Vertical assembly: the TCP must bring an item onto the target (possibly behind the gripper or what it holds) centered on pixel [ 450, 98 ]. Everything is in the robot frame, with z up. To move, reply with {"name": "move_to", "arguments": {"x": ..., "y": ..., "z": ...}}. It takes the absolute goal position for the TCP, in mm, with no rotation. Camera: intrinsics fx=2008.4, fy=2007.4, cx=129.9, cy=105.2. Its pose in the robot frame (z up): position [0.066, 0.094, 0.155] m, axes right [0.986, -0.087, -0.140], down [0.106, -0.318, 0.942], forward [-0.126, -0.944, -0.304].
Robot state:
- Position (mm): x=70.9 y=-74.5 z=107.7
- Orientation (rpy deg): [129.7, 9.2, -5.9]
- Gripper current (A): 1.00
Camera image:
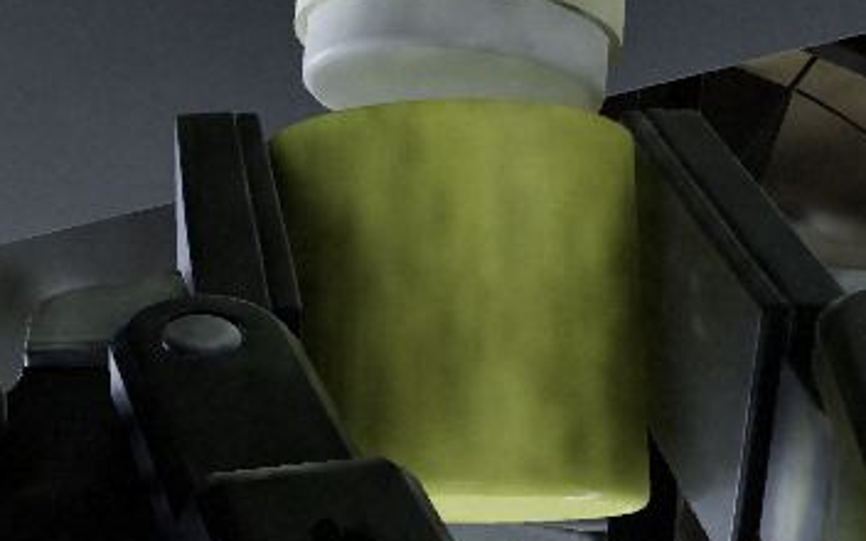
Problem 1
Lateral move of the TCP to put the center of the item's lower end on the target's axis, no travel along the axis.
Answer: {"name": "move_to", "arguments": {"x": 70.8, "y": -72.1, "z": 107.7}}

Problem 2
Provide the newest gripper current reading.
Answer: 1.00 A

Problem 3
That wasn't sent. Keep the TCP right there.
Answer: {"name": "move_to", "arguments": {"x": 70.9, "y": -74.5, "z": 107.7}}
